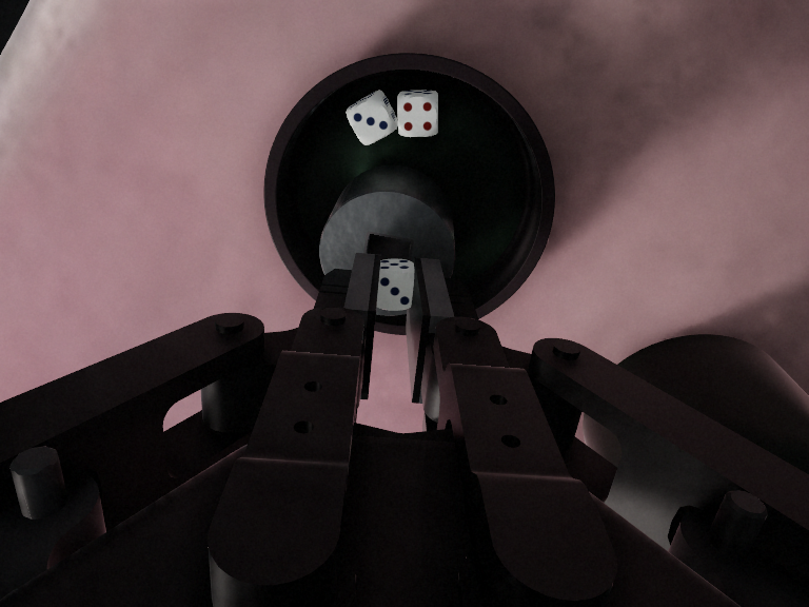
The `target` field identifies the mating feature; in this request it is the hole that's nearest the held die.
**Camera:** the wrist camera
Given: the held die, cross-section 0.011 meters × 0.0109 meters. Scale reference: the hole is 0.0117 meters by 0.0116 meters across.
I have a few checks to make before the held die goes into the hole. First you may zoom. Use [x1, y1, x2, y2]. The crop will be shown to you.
[330, 220, 480, 370]
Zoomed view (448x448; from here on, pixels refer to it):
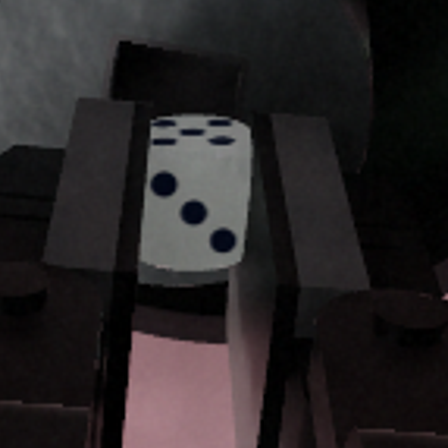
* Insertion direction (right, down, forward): [0.05, -0.47, 0.88]
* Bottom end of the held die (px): [192, 171]
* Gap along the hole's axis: 2.4 mm
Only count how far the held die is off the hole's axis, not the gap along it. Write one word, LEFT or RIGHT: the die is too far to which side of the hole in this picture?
RIGHT
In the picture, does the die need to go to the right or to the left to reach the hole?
It needs to go to the left.
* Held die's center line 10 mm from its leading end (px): [193, 209]
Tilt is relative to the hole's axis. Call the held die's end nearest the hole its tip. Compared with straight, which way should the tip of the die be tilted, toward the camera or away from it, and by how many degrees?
Toward the camera, 7°
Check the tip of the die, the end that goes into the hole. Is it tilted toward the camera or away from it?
Away from it
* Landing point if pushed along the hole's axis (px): [193, 160]
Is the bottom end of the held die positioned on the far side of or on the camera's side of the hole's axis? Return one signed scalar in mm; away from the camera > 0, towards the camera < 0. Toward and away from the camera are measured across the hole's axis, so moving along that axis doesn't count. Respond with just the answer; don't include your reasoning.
4.5
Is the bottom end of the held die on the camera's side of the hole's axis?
No
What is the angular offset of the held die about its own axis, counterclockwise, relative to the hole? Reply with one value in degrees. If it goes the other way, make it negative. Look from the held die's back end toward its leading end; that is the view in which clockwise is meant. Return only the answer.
11
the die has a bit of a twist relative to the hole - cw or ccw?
ccw
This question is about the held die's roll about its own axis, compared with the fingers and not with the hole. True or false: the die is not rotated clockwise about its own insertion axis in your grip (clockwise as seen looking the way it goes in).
True
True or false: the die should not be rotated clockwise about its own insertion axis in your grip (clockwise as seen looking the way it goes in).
False
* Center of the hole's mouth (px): [170, 110]
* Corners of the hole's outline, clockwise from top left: [117, 39], [244, 64], [220, 178], [98, 155]
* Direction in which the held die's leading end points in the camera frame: [-0.03, -0.37, 0.93]
